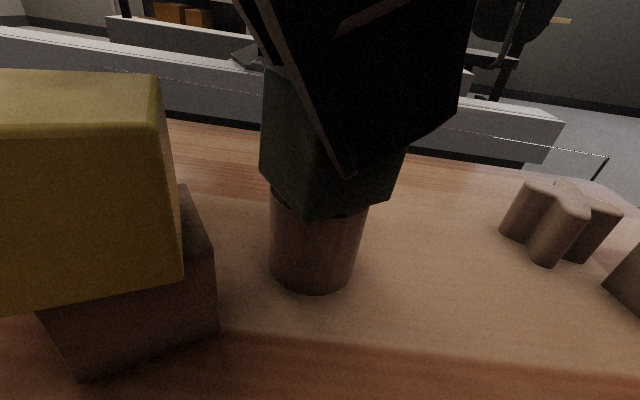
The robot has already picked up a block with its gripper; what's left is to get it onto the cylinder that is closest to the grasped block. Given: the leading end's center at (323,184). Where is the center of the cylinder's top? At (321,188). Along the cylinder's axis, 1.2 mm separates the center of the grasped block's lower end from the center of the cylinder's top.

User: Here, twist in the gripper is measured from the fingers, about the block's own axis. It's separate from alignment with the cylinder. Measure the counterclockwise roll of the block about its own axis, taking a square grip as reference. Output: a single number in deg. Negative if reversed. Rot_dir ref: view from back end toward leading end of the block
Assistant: 11
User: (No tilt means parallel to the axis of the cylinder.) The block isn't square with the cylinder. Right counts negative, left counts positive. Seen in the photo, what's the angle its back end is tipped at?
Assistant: -2°
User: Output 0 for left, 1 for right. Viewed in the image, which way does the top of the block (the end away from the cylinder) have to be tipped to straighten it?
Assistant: 0
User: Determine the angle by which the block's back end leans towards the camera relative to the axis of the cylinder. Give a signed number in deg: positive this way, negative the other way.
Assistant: 1
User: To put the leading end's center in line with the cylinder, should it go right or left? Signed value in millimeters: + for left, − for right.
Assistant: 0.4
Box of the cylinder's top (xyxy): [270, 164, 371, 219]
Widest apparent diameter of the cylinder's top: 103 px
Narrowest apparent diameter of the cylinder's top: 52 px
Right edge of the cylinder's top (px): (371,196)
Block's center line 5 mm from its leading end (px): (326,169)
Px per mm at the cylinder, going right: 3.6
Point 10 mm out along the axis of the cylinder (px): (326,156)
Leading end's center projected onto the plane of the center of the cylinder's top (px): (322,188)
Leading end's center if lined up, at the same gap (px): (321,184)
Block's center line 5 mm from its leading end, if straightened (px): (325,168)
